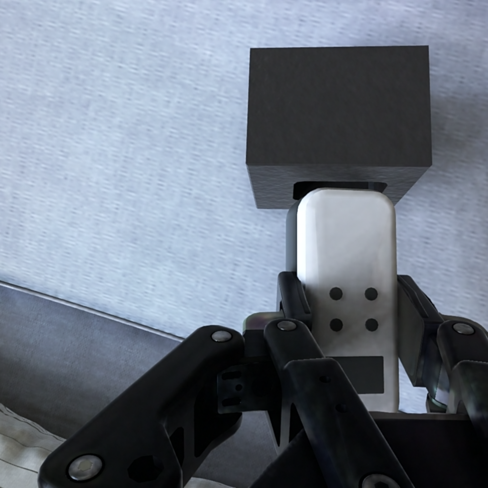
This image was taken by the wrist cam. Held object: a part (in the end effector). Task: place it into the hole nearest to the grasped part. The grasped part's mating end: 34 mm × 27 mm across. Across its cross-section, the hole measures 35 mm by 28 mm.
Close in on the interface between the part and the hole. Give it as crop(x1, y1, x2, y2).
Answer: crop(188, 120, 488, 420)
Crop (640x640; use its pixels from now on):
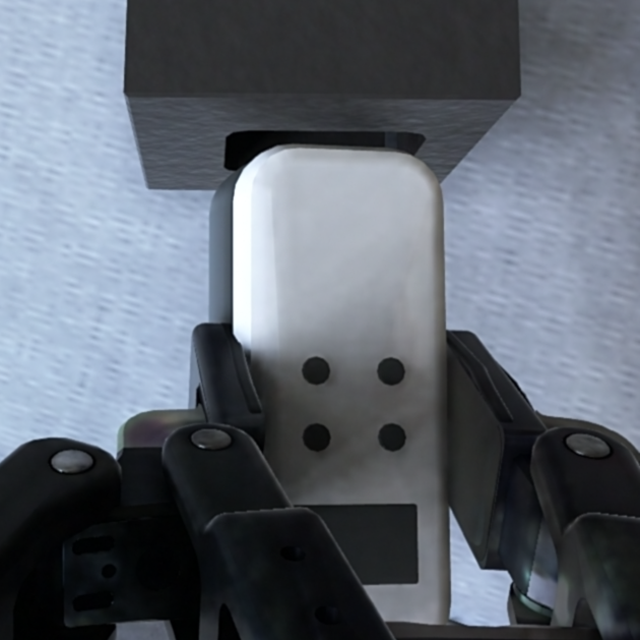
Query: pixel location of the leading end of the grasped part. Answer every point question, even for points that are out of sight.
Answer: (320, 157)
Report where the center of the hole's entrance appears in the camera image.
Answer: (319, 153)
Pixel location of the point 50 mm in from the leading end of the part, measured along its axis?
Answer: (323, 456)
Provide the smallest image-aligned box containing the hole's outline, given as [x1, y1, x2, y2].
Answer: [223, 129, 431, 174]
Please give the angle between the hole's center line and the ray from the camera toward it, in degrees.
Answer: 74.0°
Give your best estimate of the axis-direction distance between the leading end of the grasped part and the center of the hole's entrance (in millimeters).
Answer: 5.4 mm
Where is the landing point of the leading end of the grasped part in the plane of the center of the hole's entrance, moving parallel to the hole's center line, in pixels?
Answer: (320, 126)
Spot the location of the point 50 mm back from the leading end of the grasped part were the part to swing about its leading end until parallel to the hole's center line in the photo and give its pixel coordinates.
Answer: (319, 457)
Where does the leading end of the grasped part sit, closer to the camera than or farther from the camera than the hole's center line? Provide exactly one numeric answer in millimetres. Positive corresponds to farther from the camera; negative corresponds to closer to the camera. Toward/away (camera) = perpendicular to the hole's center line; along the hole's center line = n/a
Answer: -16.3
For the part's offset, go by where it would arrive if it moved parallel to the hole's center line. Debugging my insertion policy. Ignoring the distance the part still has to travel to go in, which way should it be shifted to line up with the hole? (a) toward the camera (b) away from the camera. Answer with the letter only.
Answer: b
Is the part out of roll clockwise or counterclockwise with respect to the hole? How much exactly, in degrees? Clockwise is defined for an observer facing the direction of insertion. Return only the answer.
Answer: Clockwise, 13.2°
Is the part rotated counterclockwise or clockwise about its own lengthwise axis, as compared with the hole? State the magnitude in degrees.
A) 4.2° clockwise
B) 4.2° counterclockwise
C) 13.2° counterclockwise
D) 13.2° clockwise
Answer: D
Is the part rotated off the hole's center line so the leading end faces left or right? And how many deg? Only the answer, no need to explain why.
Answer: Left, 0.8°
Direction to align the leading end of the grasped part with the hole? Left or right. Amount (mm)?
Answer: Left, 0.3 mm
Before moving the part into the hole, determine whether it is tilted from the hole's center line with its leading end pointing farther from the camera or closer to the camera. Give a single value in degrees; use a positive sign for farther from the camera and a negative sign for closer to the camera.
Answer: -4.6
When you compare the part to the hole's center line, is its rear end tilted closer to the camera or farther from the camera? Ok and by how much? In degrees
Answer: Farther, 4.6°
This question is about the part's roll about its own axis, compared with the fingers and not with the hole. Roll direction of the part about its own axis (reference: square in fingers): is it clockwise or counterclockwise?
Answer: Clockwise
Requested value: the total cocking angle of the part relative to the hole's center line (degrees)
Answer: 4.6°
